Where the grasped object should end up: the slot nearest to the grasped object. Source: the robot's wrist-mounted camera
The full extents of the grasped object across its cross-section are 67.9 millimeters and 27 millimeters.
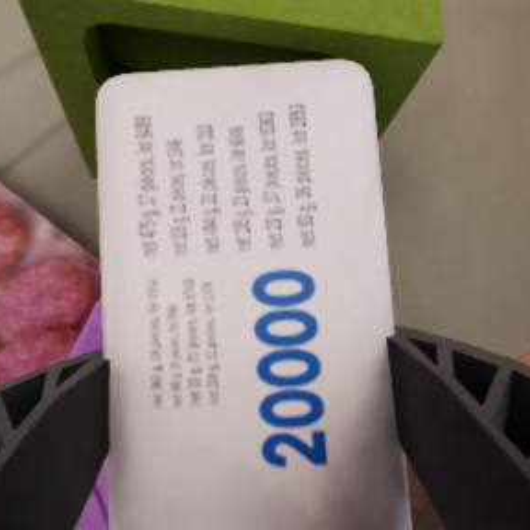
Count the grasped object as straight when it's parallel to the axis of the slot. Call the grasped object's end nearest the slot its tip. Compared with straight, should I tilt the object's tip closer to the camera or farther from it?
Farther from the camera.
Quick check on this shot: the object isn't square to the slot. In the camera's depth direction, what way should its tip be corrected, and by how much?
Away from the camera, 12°
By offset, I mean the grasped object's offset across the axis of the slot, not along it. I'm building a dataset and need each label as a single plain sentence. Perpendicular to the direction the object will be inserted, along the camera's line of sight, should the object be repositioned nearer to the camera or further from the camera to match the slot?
It should be repositioned further from the camera.
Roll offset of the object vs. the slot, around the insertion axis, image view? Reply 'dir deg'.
ccw 7
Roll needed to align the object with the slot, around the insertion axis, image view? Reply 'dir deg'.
cw 7
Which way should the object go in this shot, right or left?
It should go left.
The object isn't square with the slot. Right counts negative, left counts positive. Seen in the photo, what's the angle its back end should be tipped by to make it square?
9°
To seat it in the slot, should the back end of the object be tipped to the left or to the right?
left
